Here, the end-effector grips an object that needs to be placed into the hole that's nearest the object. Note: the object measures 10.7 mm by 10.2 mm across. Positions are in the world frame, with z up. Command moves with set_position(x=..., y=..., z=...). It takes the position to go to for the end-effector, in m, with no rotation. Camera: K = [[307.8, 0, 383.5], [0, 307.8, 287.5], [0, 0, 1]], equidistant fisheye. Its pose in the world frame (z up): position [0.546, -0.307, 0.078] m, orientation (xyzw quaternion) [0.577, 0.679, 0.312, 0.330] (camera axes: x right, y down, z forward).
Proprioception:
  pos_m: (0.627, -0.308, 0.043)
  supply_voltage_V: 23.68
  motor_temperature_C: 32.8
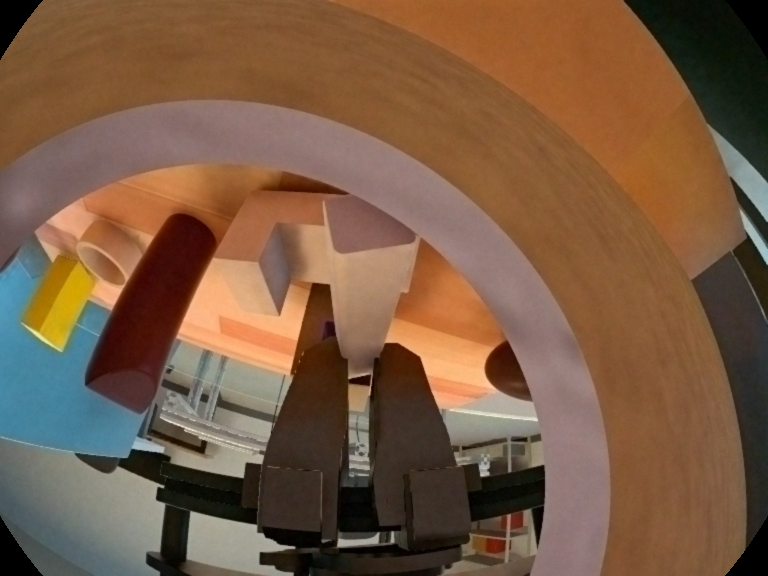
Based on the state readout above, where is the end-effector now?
(0.627, -0.308, 0.043)
